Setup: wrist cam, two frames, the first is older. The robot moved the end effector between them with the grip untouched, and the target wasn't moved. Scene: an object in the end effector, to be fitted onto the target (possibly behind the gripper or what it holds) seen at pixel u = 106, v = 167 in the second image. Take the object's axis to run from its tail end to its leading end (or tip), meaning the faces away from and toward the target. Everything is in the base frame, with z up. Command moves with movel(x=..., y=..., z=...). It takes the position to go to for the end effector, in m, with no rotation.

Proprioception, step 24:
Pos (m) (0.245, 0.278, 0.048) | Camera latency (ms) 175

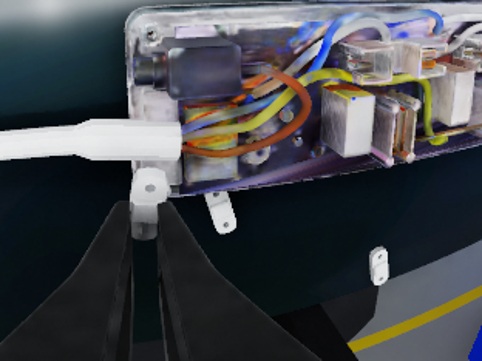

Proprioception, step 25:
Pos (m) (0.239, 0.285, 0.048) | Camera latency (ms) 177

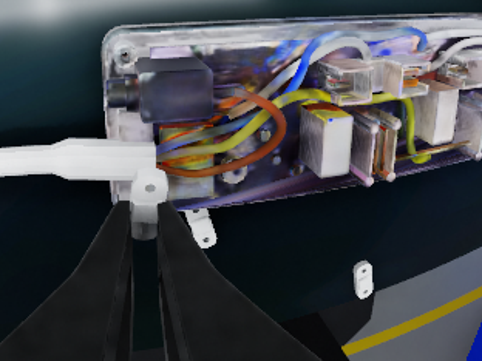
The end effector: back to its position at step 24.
movel(x=0.245, y=0.278, z=0.048)
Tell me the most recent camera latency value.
177 ms
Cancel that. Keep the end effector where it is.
movel(x=0.239, y=0.285, z=0.048)
